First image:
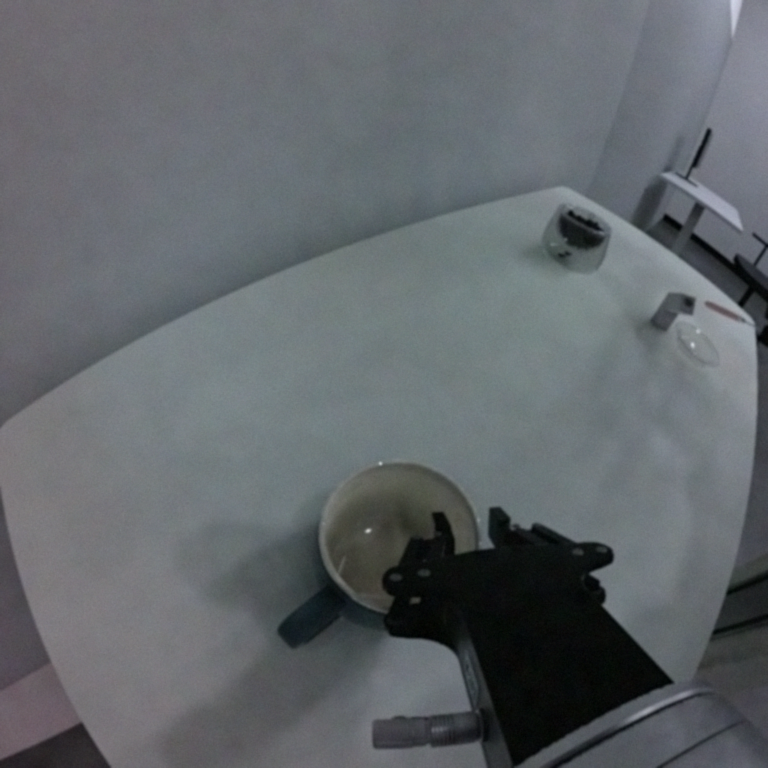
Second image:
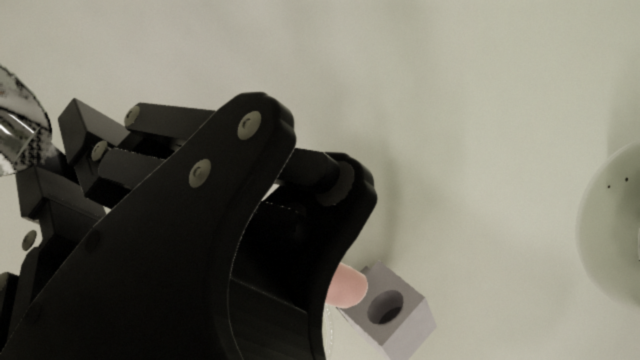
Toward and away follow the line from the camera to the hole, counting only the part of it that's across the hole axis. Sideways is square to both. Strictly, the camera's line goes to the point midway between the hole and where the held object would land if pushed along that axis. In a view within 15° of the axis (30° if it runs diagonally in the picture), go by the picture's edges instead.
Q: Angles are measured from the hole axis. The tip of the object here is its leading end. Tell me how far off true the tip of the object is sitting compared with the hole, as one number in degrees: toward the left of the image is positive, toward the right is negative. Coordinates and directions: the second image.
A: -18.8°

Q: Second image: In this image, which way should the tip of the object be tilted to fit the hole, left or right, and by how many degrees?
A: Left, 18.8 degrees

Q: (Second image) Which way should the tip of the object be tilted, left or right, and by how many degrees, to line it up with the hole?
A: Left, 18.8 degrees

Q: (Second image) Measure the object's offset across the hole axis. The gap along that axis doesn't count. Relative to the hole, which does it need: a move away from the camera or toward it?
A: away

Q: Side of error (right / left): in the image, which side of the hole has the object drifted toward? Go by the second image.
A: Left

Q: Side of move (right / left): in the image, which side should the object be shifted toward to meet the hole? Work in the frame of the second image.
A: Right
